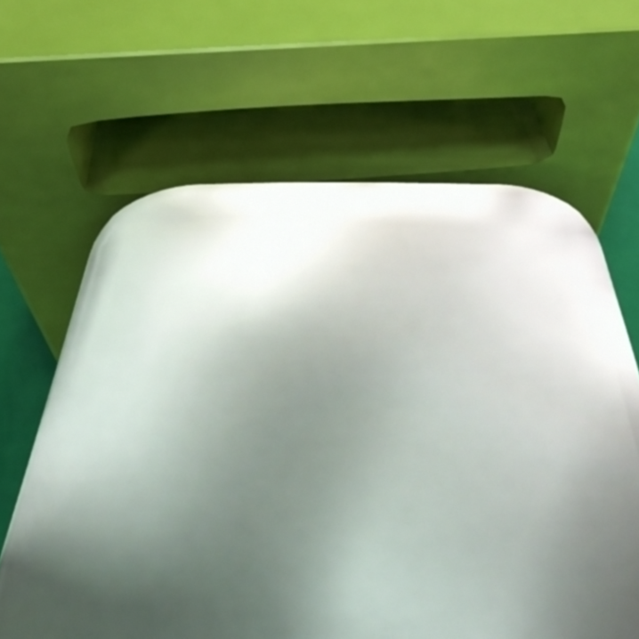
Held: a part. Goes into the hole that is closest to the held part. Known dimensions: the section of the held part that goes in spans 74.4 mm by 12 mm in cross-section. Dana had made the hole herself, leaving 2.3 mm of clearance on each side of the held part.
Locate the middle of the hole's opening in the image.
(326, 143)
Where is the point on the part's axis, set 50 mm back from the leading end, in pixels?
(353, 515)
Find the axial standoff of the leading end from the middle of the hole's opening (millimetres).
8.7 mm
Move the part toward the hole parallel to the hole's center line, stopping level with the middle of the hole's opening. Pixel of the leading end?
(343, 164)
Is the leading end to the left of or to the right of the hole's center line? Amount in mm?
Right, 2.3 mm
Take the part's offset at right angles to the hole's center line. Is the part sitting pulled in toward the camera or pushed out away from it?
Pushed out away from the camera, 5.2 mm.
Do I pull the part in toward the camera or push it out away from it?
Pull it in toward the camera, 5.2 mm.
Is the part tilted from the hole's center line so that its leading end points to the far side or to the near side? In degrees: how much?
Far side, 1°
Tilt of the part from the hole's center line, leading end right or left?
Right
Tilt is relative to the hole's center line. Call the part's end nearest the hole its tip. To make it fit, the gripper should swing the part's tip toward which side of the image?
Left
